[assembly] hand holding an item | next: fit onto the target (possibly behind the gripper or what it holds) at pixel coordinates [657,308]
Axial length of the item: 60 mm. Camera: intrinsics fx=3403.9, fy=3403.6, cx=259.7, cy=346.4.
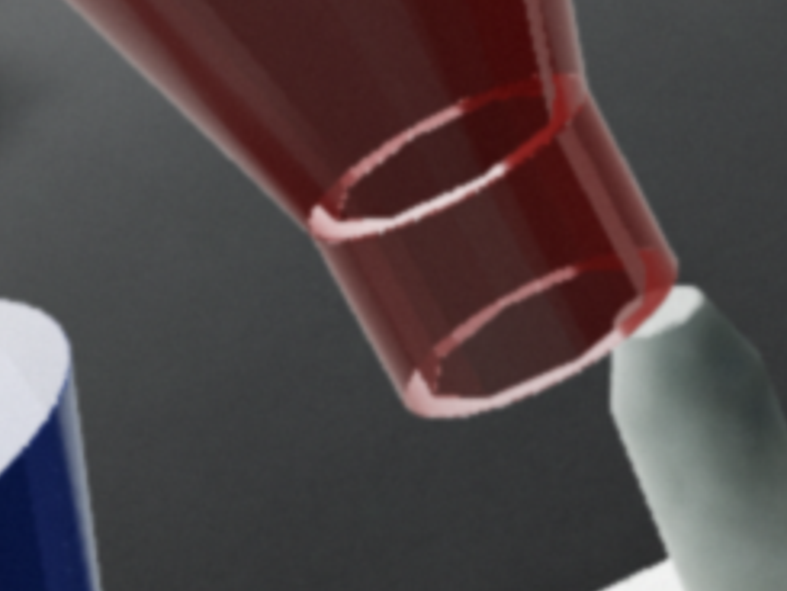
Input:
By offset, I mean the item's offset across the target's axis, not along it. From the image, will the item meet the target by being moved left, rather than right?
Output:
No
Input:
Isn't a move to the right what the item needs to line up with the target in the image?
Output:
Yes
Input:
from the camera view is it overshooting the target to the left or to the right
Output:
to the left
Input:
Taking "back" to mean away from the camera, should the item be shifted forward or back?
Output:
back
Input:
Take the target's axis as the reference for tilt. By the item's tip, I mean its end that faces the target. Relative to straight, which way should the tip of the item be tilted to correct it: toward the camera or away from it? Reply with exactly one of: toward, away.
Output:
away
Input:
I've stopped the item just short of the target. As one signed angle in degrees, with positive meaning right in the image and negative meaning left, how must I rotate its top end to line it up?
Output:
6°
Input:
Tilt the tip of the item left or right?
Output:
Left
